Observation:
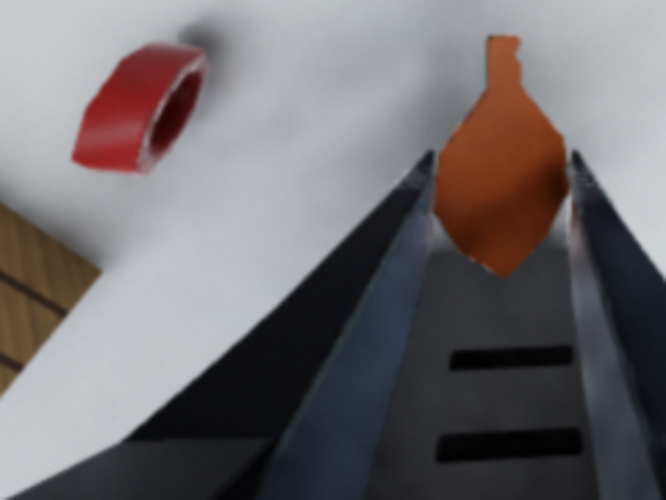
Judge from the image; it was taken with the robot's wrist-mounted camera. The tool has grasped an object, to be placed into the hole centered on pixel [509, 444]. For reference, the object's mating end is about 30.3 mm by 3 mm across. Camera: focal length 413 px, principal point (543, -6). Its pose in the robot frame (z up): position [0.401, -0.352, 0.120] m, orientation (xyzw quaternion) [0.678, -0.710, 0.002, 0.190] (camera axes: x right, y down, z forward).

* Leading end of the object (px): (504, 275)
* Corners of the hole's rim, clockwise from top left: (438, 434), (580, 426), (583, 454), (433, 463)
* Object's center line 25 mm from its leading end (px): (503, 171)
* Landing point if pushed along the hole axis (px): (508, 360)
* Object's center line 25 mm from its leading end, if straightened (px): (501, 187)

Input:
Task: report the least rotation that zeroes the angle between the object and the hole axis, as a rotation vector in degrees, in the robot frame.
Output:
[0, -14, 4]

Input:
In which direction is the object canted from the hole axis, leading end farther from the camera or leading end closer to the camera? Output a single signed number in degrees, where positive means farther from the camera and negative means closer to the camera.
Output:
-14

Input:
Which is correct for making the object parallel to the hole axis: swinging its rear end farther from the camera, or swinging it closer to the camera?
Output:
Closer

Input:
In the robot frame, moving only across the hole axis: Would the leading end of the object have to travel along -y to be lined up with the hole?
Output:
No

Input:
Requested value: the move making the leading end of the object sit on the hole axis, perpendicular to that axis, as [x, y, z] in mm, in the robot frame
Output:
[0.0, 3.0, 16.3]

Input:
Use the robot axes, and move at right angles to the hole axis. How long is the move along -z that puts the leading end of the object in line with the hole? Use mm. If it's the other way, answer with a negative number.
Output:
-16.3

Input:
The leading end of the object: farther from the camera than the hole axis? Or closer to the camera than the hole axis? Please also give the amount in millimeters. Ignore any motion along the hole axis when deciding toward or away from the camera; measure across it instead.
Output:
16.5 mm farther

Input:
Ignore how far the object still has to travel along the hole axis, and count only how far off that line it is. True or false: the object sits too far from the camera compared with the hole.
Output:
True

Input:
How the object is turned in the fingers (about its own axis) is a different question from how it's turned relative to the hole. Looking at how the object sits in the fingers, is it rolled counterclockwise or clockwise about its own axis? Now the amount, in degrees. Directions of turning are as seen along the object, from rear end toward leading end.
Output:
18 degrees counterclockwise

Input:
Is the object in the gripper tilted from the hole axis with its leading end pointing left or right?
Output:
Left

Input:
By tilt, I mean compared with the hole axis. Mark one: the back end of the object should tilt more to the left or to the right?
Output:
left

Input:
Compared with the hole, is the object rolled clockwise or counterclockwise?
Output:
Counterclockwise

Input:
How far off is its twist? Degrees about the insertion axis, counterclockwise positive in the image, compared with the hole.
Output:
+17
